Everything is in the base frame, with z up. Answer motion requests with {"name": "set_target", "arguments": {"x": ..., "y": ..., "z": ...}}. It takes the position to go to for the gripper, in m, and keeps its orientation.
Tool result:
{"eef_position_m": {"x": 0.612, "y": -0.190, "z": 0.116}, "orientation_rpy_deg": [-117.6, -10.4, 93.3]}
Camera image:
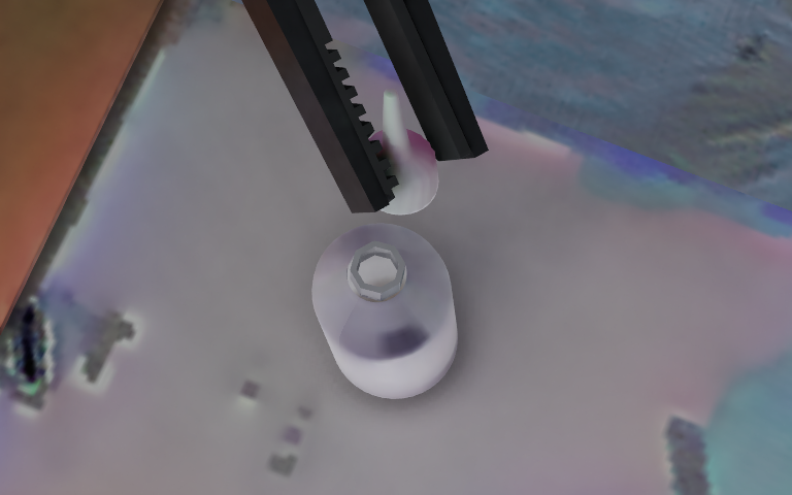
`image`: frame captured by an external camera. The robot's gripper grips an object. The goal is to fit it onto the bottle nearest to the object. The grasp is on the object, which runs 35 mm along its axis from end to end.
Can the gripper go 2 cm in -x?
{"name": "set_target", "arguments": {"x": 0.592, "y": -0.190, "z": 0.116}}
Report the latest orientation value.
[-117.6, -10.4, 93.3]
